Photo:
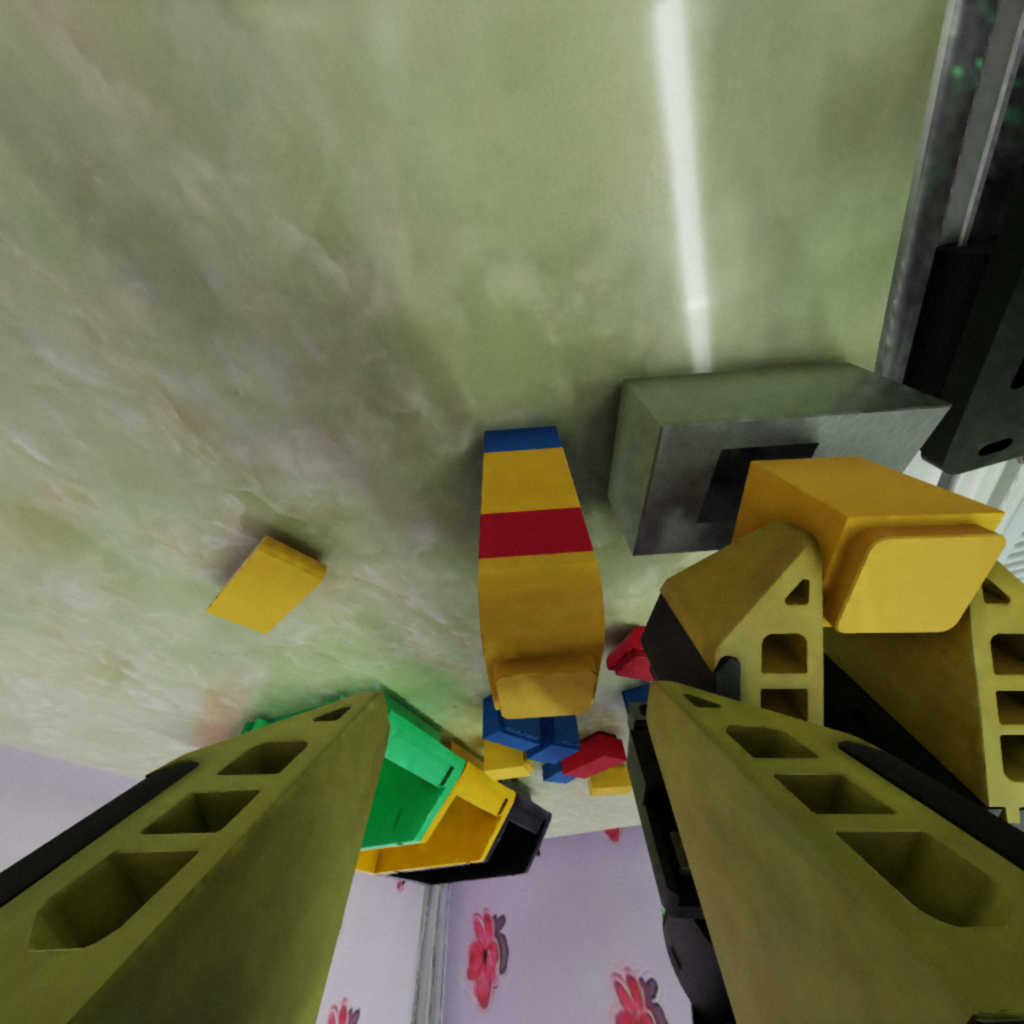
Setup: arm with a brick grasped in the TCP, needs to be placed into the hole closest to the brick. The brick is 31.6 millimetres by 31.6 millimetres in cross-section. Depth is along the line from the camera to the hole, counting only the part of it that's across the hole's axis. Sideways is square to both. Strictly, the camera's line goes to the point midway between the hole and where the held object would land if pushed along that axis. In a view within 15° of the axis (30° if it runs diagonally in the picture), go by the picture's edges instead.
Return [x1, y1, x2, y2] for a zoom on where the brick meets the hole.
[680, 360, 1000, 680]
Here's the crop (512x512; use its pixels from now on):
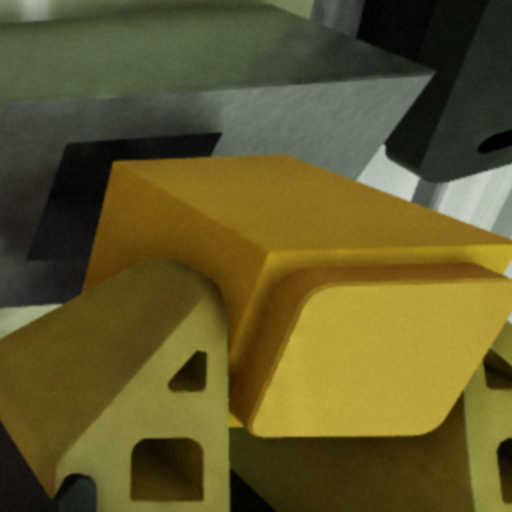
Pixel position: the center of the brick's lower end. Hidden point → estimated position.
(175, 231)
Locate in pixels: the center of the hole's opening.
(116, 201)
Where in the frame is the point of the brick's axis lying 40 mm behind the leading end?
(355, 351)
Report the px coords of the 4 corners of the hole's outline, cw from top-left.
(66, 143), (223, 132), (159, 251), (25, 261)
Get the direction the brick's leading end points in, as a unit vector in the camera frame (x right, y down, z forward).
[0.05, -0.44, 0.90]
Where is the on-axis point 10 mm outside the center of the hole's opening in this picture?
(143, 229)
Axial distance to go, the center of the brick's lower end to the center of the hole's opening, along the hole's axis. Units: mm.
13 mm
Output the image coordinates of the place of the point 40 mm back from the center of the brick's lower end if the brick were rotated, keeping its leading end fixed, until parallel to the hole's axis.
(344, 394)
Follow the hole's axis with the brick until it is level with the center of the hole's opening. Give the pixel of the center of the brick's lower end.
(137, 195)
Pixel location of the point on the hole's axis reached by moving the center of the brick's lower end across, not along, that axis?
(152, 238)
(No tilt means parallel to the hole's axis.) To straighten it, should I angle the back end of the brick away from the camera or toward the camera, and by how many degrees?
Away from the camera, 11.7 degrees
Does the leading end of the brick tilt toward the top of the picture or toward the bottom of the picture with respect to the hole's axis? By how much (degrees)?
down, 6.7°
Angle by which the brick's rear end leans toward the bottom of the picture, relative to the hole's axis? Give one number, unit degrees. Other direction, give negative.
-6.7
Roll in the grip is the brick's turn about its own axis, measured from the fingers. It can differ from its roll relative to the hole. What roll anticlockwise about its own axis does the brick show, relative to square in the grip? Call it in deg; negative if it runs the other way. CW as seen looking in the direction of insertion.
0.8
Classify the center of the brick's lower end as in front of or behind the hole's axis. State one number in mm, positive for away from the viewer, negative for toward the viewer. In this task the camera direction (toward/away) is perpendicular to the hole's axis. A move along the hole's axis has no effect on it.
2
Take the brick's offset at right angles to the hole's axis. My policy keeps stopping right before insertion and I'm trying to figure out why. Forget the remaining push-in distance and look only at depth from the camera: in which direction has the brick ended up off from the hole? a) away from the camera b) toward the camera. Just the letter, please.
a
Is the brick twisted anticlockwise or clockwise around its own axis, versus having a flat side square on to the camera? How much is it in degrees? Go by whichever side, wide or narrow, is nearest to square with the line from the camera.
anticlockwise, 34.0°
